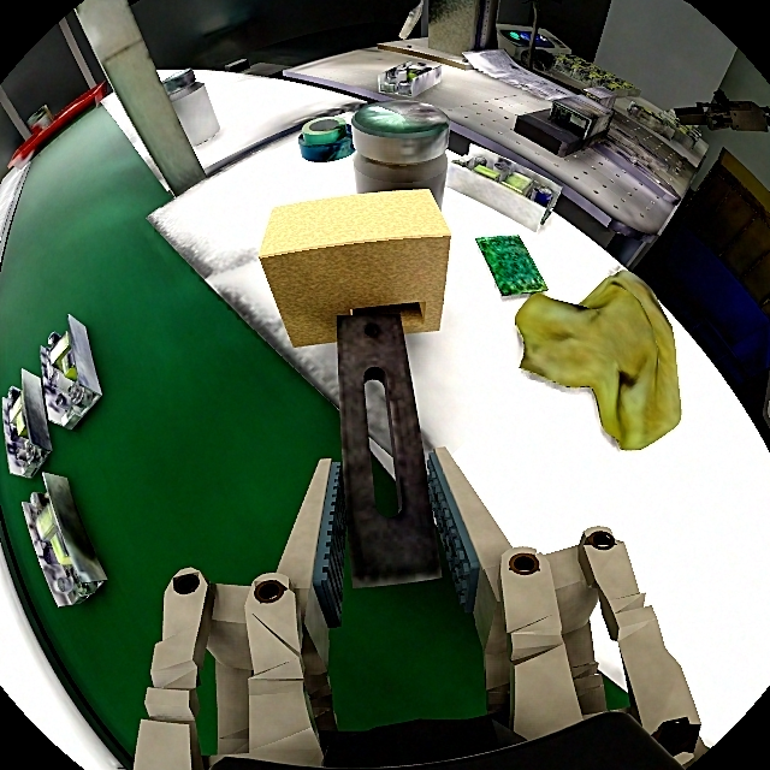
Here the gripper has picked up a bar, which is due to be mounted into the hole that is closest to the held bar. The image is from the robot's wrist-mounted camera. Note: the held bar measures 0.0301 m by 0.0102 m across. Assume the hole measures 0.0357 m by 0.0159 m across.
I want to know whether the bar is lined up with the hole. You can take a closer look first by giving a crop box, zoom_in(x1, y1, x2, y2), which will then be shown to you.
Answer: zoom_in(160, 210, 470, 520)
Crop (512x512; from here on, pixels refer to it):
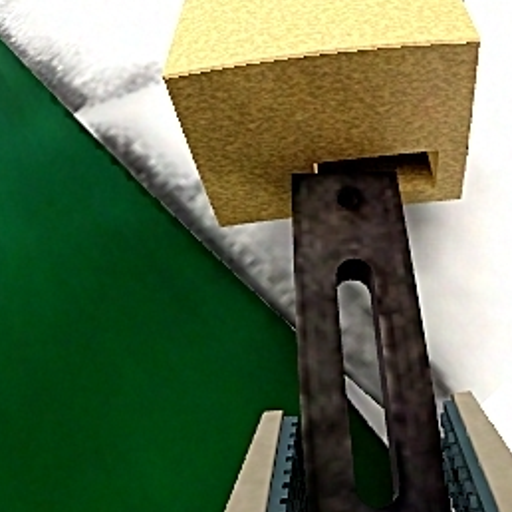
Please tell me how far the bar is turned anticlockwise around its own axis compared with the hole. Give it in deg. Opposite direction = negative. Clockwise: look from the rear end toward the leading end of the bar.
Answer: -7
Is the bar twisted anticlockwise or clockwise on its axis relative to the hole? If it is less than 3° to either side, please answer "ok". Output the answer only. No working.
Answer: Clockwise
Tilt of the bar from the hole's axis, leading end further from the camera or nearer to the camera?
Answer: Nearer
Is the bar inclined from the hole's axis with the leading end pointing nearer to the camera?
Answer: Yes
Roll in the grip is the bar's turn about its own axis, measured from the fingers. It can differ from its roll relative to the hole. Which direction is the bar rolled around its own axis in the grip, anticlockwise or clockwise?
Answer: Clockwise
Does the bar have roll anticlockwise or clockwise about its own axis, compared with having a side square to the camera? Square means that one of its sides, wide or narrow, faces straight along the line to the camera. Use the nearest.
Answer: Clockwise
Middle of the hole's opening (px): (377, 175)
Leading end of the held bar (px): (343, 184)
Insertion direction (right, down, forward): [-0.11, -0.84, 0.53]
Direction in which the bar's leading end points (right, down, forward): [-0.10, -0.86, 0.50]
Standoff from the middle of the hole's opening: 1.6 mm
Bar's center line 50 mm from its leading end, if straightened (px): (360, 337)
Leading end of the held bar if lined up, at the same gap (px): (378, 179)
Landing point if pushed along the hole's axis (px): (342, 180)
